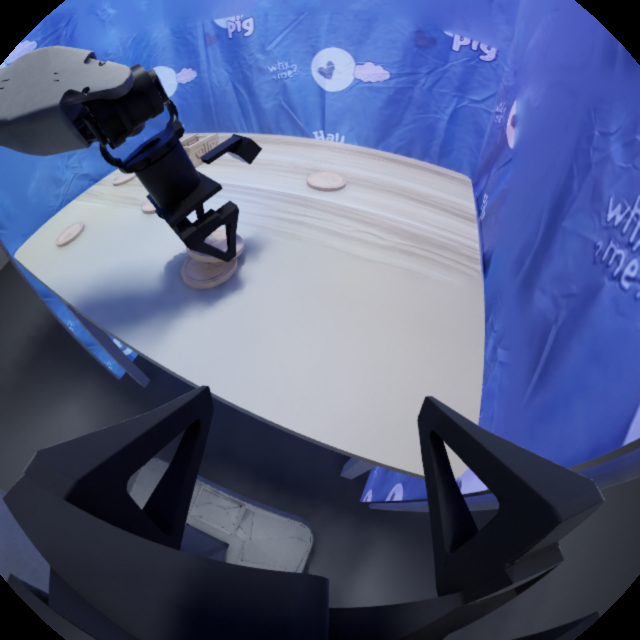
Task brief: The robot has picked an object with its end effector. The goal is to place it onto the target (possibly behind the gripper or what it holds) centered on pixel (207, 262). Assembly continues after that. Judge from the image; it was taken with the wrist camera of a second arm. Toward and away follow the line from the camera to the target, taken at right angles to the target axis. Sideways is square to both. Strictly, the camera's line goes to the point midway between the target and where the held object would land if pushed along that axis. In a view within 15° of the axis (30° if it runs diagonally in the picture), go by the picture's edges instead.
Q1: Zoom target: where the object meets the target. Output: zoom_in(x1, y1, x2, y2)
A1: zoom_in(130, 180, 260, 310)
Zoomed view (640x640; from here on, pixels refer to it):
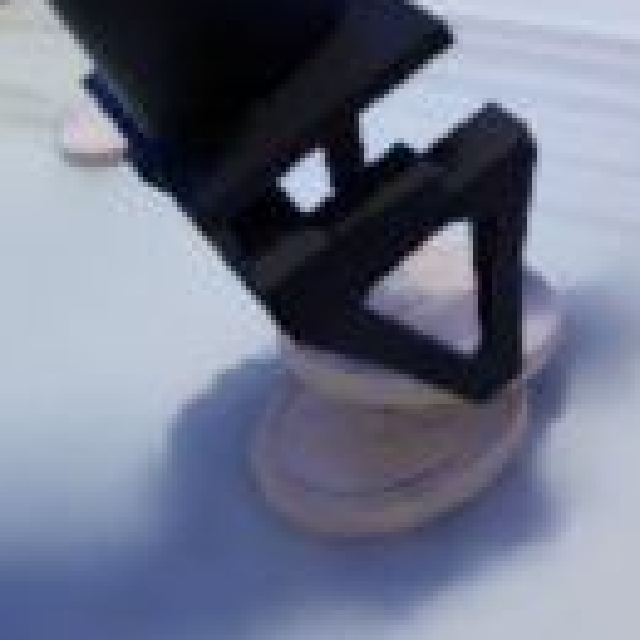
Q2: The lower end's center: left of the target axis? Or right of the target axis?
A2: Right
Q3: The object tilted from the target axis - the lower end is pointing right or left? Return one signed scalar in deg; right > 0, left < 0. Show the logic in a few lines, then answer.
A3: Lower end at (418, 332)
10 mm back along its center line: (418, 300)
If it were straight, that would be at (410, 304)
The difference has a component of 8.7 px right
At about 3.67 px/mm, that's 8.7 / 3.67 = 2.4 mm
Its top leans asin(2.4 / 10) = 14° that way, so its lower end points left
Final answer: -14
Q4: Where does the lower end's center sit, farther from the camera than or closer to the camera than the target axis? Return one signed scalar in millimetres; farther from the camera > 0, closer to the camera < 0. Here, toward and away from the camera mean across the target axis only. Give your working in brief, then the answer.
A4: Lower end at (418, 332), target at (383, 408)
Gap along the axis ≈ 11.7 mm
Pushed straight on, it lands at (426, 364)
Its miss has a component of 27.6 px farther from the camera
Scale that way ≈ 2.2 px/mm
Offset = 27.6 / 2.2 = 12.5 mm
Final answer: +12.5
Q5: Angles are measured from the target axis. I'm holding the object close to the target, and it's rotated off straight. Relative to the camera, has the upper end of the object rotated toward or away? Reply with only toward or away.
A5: away
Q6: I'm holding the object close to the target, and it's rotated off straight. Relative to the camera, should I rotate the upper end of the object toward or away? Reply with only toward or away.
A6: toward
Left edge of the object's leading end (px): (277, 348)
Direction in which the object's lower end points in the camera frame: [-0.21, 0.72, 0.66]
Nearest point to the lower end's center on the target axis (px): (373, 376)
